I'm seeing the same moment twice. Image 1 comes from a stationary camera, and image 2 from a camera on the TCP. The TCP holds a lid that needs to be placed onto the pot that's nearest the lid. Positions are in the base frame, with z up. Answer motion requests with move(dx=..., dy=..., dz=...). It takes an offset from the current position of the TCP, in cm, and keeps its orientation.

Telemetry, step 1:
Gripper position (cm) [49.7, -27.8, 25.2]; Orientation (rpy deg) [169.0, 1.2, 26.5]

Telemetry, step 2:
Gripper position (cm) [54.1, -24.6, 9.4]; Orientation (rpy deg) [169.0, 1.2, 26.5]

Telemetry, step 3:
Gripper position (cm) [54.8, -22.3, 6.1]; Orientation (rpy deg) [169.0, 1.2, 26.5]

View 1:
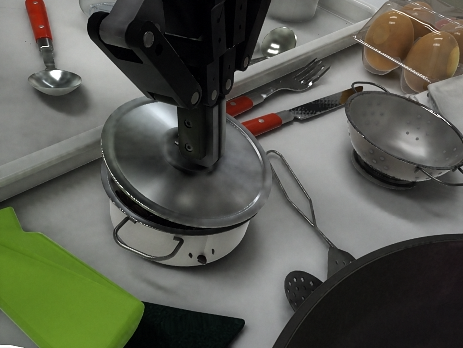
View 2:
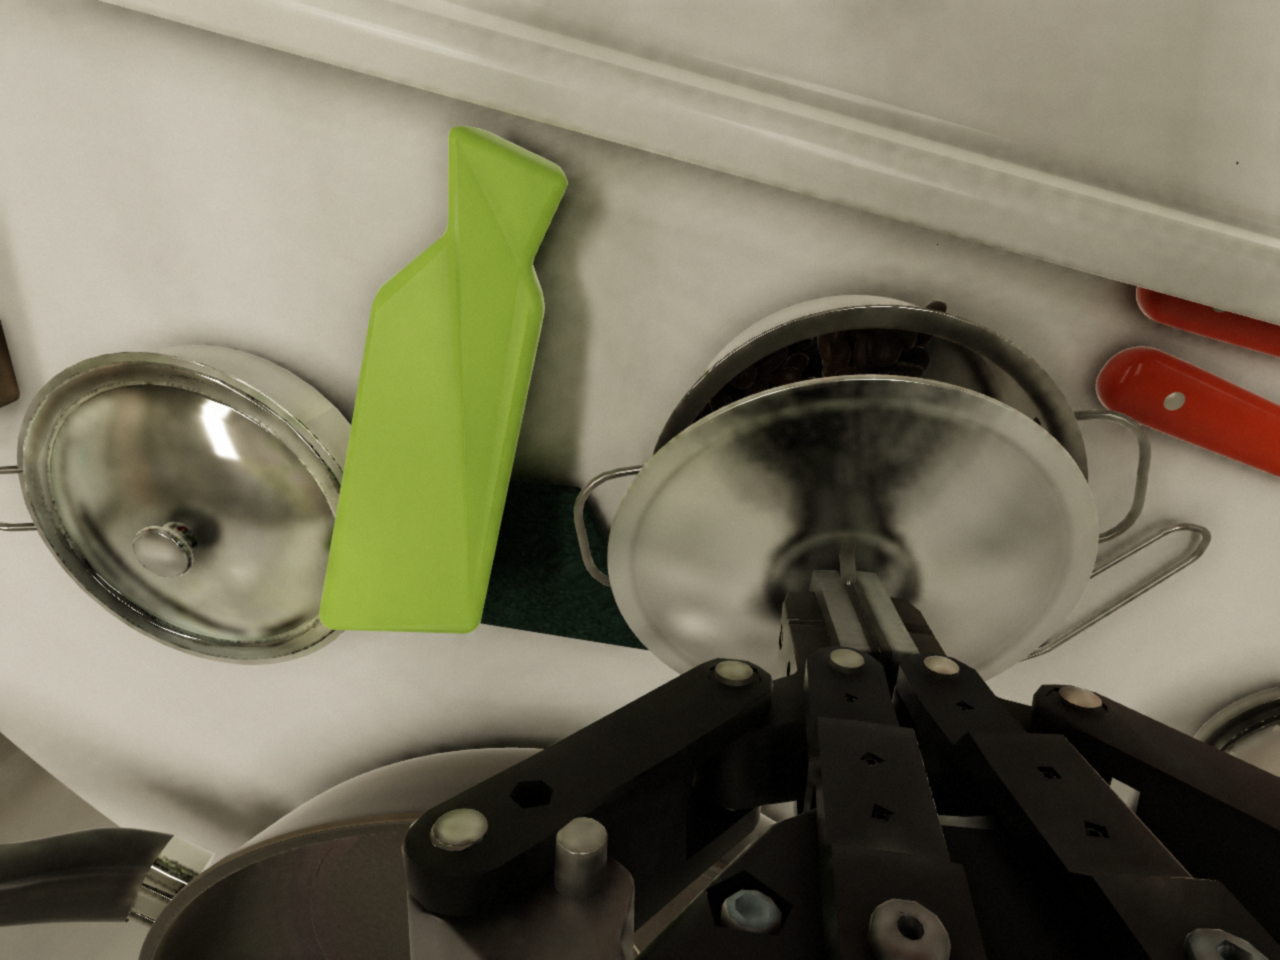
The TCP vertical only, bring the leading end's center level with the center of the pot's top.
move(dx=0.0, dy=0.0, dz=-1.8)
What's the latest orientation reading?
[169.0, 1.2, 26.5]
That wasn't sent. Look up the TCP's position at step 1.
[49.7, -27.8, 25.2]
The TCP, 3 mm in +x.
move(dx=0.3, dy=0.0, dz=0.0)
